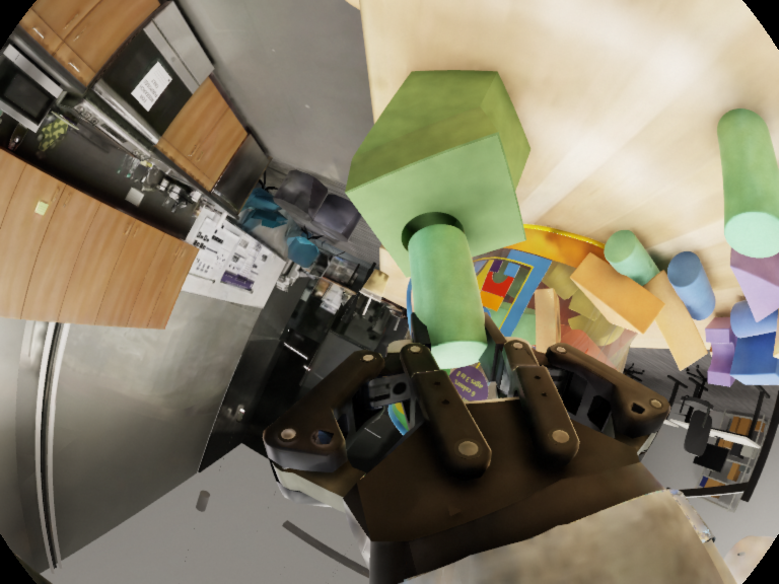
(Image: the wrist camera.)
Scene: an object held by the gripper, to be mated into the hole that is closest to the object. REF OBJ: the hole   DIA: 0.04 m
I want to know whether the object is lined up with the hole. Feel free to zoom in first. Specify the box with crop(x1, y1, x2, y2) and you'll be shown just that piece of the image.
crop(300, 140, 540, 380)
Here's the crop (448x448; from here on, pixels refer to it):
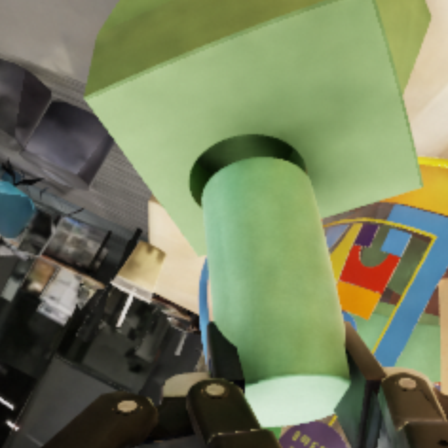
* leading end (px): (257, 195)
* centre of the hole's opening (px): (248, 181)
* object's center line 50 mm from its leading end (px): (276, 327)
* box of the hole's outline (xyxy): [189, 134, 307, 222]
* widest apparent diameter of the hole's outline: 119 px
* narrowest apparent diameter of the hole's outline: 88 px
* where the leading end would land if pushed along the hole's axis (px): (255, 185)
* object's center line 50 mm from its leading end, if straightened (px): (273, 320)
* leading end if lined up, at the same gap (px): (249, 191)

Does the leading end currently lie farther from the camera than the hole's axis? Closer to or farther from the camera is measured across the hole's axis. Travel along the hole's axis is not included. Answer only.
yes

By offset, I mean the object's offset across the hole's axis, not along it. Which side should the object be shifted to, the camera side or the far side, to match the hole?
The camera side, 2.1 mm.

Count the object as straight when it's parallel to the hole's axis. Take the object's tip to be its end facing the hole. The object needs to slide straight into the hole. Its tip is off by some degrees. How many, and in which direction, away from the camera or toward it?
4.8 degrees, toward the camera.

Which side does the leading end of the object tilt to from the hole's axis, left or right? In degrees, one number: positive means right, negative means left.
-0.6
